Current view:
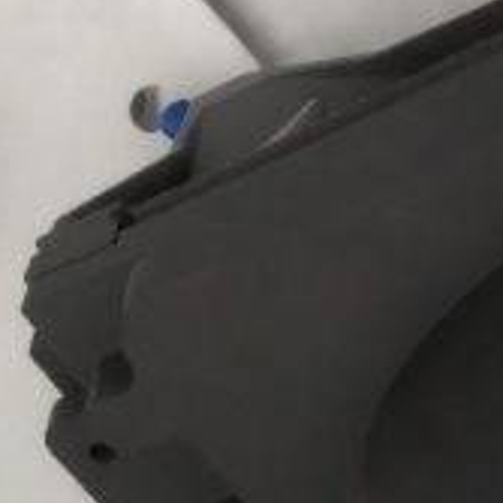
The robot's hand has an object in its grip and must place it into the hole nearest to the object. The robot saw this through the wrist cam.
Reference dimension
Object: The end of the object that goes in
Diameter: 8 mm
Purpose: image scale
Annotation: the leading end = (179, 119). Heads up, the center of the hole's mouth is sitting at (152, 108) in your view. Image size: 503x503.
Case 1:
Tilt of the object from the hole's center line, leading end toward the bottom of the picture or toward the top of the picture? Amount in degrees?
Hard to tell from this view: probably between 36° up and 5° down. I'd look again from closer, or from another side.

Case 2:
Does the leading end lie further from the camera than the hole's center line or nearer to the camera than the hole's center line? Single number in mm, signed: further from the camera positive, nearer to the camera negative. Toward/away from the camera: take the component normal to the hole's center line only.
3.9

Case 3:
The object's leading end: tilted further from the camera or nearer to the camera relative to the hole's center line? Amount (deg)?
Hard to tell from this view: somewhere between 37° nearer and 4° further. A closer look or another angle would help.

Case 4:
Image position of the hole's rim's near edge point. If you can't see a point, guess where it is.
(131, 103)

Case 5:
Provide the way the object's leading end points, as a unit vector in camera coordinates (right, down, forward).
[-0.44, -0.16, 0.88]

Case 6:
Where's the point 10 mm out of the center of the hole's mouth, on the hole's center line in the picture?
(174, 114)

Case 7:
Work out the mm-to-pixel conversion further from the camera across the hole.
4.7

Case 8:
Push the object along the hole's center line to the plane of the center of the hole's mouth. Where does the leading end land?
(169, 117)
